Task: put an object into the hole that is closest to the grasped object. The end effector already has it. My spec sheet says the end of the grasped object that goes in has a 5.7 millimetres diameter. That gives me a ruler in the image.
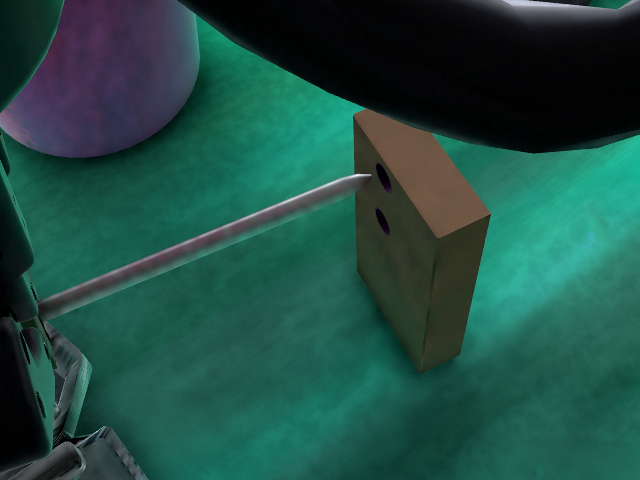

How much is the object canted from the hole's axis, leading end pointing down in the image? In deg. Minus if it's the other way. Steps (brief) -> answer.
Leading end at (371, 176)
50 mm back along its center line: (203, 244)
If it were straight, that would be at (206, 250)
The difference has a component of 6.9 px up in the image
At about 3.71 px/mm, that's 6.9 / 3.71 = 1.9 mm
Its rear end leans asin(1.9 / 50) = 2° that way, so its leading end points down in the image
=> 2
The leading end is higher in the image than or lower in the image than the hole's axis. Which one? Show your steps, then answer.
Leading end at (371, 176), hole at (383, 177)
Gap along the axis ≈ 2.7 mm
Pushed straight in, it lands at (380, 172)
Its miss has a component of 6.3 px up in the image
Scale that way ≈ 3.6 px/mm
Offset = 6.3 / 3.6 = 1.8 mm
=> Higher
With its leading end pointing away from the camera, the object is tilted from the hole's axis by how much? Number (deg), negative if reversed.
-7
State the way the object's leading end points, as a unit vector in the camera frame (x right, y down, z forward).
[0.92, -0.38, 0.07]
